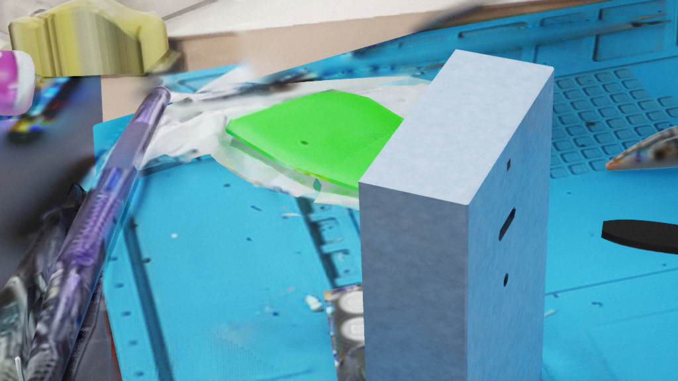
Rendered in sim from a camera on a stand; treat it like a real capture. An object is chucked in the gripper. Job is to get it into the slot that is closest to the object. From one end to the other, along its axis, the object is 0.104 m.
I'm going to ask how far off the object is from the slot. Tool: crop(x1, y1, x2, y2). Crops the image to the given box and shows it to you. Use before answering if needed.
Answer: crop(428, 131, 678, 381)
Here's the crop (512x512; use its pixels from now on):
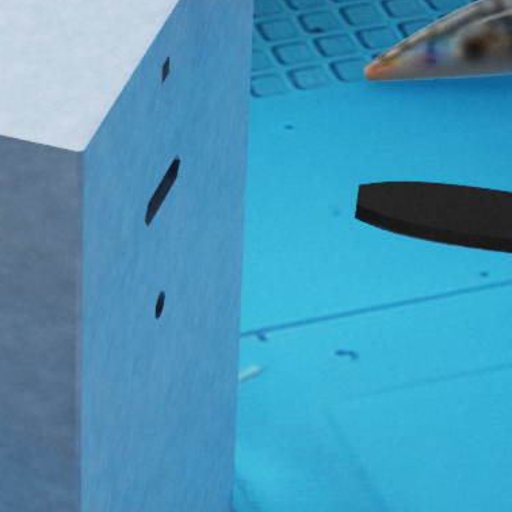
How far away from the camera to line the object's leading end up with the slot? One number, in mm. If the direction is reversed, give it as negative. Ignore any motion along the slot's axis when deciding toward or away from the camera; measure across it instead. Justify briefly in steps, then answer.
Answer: Leading end at [356, 201], slot at [162, 190]
Gap along the axis ≈ 24.0 mm
Pushed straight in, it lands at [171, 161]
Its miss has a component of 2.4 px away from the camera
Scale that way ≈ 2.01 px/mm
Offset = 2.4 / 2.01 = 1.2 mm
So: -1.2
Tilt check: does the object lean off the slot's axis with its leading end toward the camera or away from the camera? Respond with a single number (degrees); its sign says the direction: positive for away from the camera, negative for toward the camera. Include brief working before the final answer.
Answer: If it were straight, the object would be seen about 79° from end-on
It's seen about 90° from end-on
Its rear end leans 90 - 79 = 11° away from the camera, so its leading end points toward the camera
So: -11
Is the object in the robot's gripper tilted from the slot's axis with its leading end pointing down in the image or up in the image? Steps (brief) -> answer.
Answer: Leading end at [356, 201]
10 mm back along its center line: [438, 212]
If it were straight, that would be at [436, 218]
The difference has a component of 6.3 px up in the image
At about 8.15 px/mm, that's 6.3 / 8.15 = 0.8 mm
Its rear end leans asin(0.8 / 10) = 5° that way, so its leading end points down in the image
So: Down
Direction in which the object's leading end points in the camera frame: [-0.98, -0.13, 0.15]
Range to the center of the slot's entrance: 42.9 cm
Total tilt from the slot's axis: 13 deg
